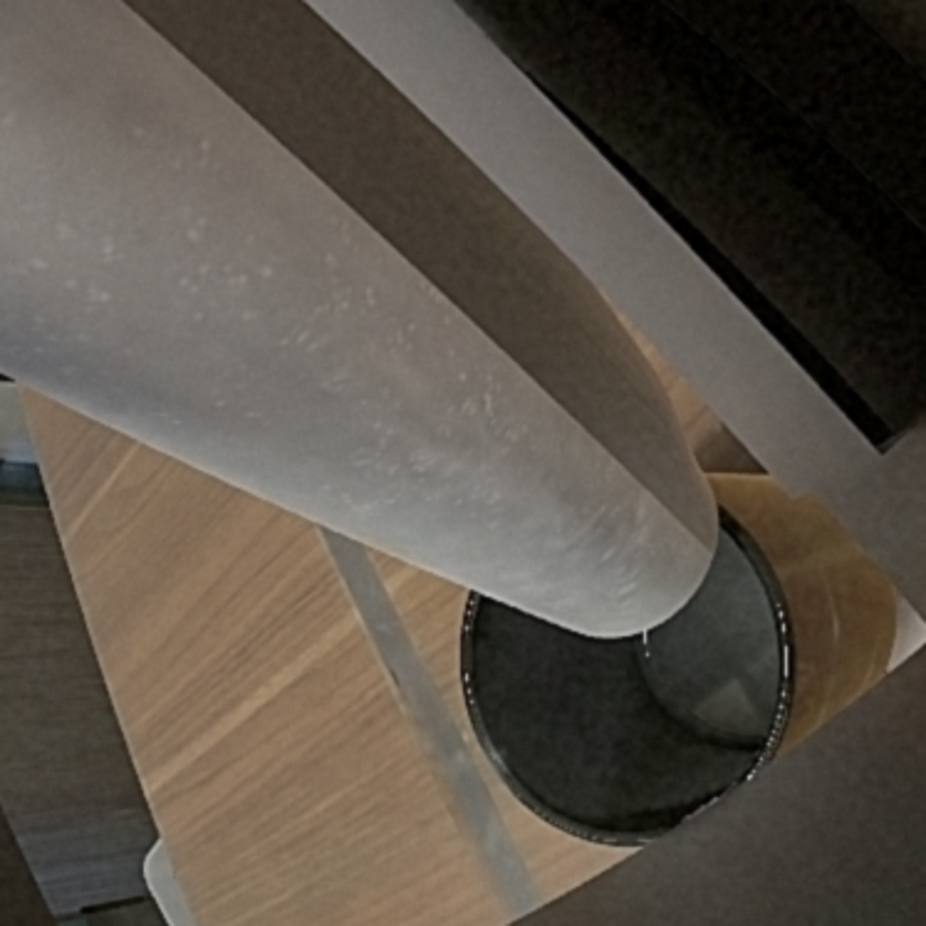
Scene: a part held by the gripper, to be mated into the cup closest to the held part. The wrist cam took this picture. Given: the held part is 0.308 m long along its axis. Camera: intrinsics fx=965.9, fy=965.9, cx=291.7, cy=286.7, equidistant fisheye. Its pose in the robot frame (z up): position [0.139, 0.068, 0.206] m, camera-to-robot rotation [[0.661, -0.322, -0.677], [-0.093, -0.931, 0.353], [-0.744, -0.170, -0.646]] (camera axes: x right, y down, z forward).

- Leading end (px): (617, 533)
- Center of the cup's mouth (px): (609, 664)
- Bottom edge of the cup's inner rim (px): (629, 836)
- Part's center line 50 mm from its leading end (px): (534, 469)
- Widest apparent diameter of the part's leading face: 211 px
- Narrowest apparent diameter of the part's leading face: 189 px
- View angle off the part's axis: 21°
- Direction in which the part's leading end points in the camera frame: [0.57, 0.43, 0.70]
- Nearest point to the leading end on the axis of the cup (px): (577, 672)
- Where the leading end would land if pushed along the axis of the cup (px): (647, 531)

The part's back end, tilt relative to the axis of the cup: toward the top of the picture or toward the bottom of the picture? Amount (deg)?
Up, 12°

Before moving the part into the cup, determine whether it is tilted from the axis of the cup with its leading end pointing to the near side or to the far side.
Far side

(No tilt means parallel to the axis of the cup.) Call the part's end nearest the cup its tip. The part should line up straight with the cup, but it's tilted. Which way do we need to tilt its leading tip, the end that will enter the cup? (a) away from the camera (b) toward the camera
b

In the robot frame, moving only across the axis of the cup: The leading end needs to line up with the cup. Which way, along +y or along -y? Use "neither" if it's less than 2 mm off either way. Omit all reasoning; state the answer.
-y

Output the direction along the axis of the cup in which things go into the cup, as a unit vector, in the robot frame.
[0.00, 0.00, -1.00]

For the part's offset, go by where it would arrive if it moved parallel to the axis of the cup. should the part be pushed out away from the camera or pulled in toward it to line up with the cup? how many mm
pushed out away from the camera, 15.2 mm

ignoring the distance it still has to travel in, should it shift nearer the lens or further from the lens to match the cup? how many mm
further from the lens, 15.2 mm

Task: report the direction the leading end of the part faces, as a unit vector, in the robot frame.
[-0.24, -0.21, -0.95]
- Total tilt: 19°
